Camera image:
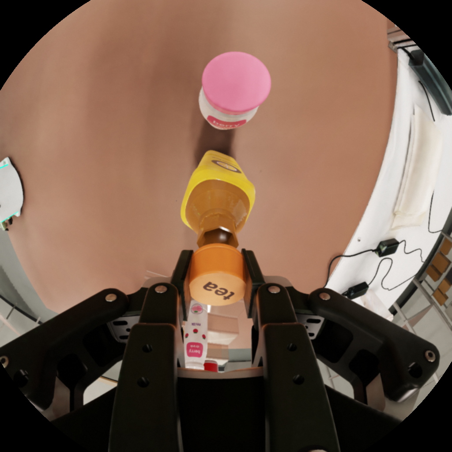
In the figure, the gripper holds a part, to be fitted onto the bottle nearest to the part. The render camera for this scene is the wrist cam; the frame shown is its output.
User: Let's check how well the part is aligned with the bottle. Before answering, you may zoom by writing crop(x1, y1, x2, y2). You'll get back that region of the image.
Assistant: crop(130, 180, 260, 310)
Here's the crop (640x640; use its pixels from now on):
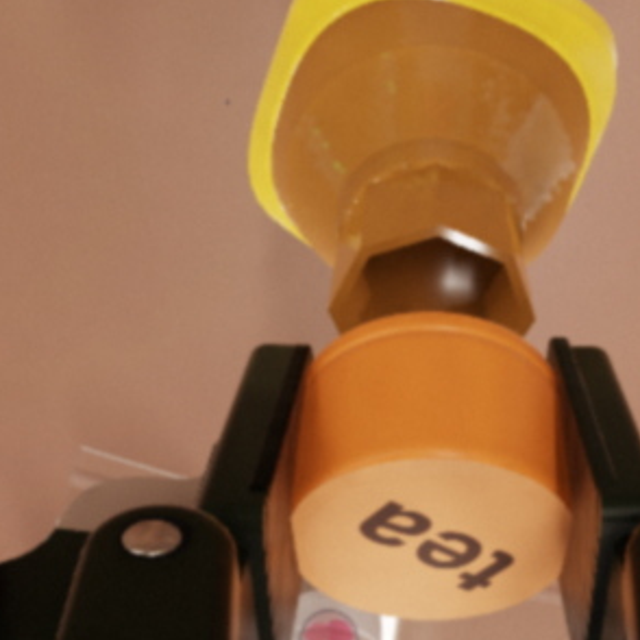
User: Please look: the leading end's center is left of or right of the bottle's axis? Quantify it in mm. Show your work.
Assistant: Leading end at [429, 405], bottle at [432, 315]
Gap along the axis ≈ 10.3 mm
Pushed straight on, it lands at [428, 352]
Its miss has a component of 4.5 px left
Scale that way ≈ 7.93 px/mm
Offset = 4.5 / 7.93 = 0.6 mm
=> 0.6 mm left
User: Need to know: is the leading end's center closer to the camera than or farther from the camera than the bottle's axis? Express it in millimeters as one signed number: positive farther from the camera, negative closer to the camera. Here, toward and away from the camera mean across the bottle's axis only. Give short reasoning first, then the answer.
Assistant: Leading end at [429, 405], bottle at [432, 315]
Gap along the axis ≈ 10.3 mm
Pushed straight on, it lands at [428, 352]
Its miss has a component of 36.7 px farther from the camera
Scale that way ≈ 6.35 px/mm
Offset = 36.7 / 6.35 = 5.8 mm
=> 5.8
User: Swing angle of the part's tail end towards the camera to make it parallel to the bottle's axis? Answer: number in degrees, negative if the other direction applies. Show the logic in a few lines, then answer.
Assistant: If it were straight, the part would be seen about 41° from end-on
It's seen about 47° from end-on
Its tail end leans 47 - 41 = 6° farther from the camera, so its leading end points closer to the camera
=> 6
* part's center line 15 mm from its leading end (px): [430, 506]
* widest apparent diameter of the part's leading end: 262 px
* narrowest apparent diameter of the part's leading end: 179 px
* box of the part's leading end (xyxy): [298, 306, 560, 485]
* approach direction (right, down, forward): [-0.05, -0.50, 0.87]
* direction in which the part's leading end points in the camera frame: [-0.04, -0.58, 0.81]
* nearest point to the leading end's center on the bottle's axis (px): [433, 367]
